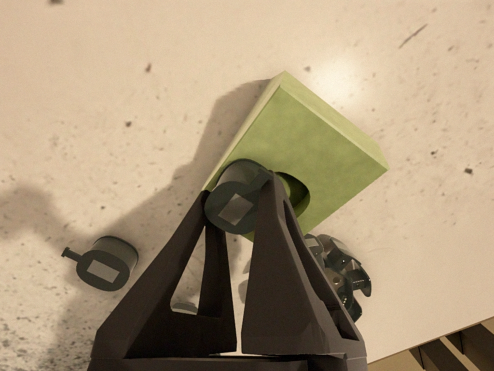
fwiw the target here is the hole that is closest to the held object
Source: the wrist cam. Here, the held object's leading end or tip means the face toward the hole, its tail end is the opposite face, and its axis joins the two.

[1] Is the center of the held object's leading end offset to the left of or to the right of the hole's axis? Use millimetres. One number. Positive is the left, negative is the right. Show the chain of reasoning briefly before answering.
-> Leading end at (244, 185), hole at (276, 200)
Gap along the axis ≈ 0.4 mm
Pushed straight in, it lands at (244, 184)
Its miss has a component of 34.4 px to the left
Scale that way ≈ 1.85 px/mm
Offset = 34.4 / 1.85 = 18.6 mm
Answer: 18.6

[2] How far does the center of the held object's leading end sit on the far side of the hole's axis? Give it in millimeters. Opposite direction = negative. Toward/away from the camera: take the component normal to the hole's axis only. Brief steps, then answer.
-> Leading end at (244, 185), hole at (276, 200)
Gap along the axis ≈ 0.4 mm
Pushed straight in, it lands at (244, 184)
Its miss has a component of 7.8 px nearer to the camera
Scale that way ≈ 1.47 px/mm
Offset = 7.8 / 1.47 = 5.3 mm
Answer: -5.3

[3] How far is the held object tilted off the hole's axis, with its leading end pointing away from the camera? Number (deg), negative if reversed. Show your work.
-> Leading end at (244, 185)
20 mm back along its center line: (235, 209)
If it were straight, that would be at (236, 209)
The difference has a component of 0.9 px further from the camera
At about 1.58 px/mm, that's 0.9 / 1.58 = 0.6 mm
Its tail end leans asin(0.6 / 20) = 2° that way, so its leading end points nearer to the camera
Answer: -2

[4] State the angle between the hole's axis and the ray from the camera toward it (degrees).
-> 38°

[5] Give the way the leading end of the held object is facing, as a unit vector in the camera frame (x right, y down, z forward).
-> [0.21, -0.58, 0.79]
